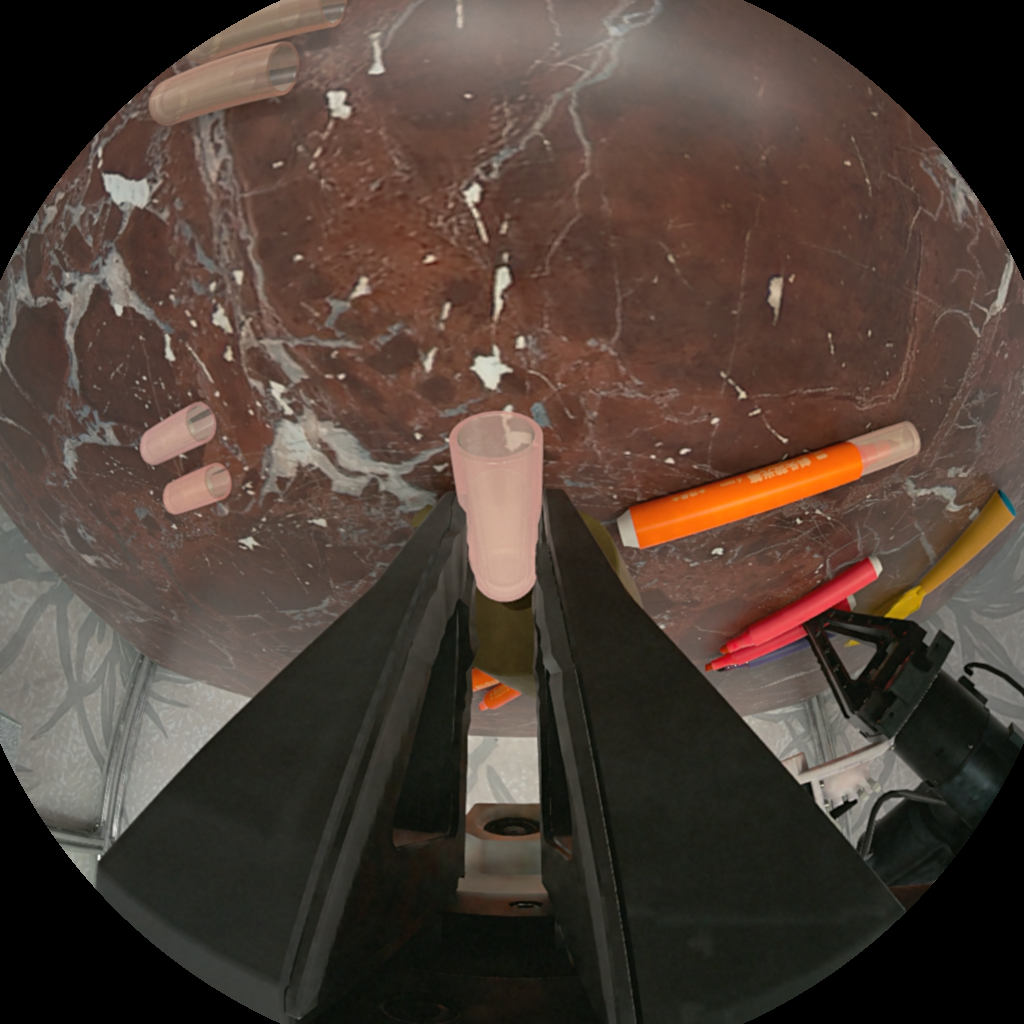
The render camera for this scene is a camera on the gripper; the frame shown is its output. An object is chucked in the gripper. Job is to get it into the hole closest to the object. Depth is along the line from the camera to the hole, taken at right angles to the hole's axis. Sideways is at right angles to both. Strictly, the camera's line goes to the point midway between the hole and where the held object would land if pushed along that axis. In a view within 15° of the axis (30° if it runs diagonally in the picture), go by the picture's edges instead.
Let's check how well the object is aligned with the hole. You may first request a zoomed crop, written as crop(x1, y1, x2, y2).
crop(370, 290, 700, 620)
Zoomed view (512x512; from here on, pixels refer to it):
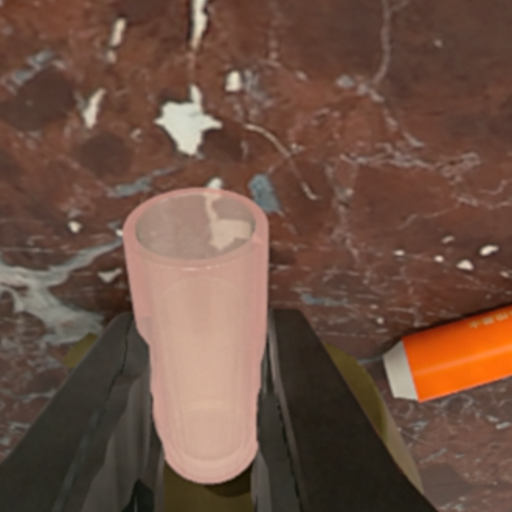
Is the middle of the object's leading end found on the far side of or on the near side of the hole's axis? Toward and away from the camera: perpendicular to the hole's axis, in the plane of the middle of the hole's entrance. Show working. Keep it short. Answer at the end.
Leading end at [209, 440], hole at [238, 452]
Gap along the axis ≈ 9.5 mm
Pushed straight in, it lands at [240, 471]
Its miss has a component of 14.9 px to the near side
Scale that way ≈ 4.95 px/mm
Offset = 14.9 / 4.95 = 3.0 mm
So: near side
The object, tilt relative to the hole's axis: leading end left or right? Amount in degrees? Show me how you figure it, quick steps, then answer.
Leading end at [209, 440]
30 mm back along its center line: [197, 269]
If it were straight, that would be at [76, 299]
The difference has a component of 107.2 px right
At about 9.41 px/mm, that's 107.2 / 9.41 = 11.4 mm
Its rear end leans asin(11.4 / 30) = 22° that way, so its leading end points left
So: 22° left
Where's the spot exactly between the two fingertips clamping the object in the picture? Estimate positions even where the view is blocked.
[208, 350]
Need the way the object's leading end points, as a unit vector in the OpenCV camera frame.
[0.03, 0.70, 0.71]
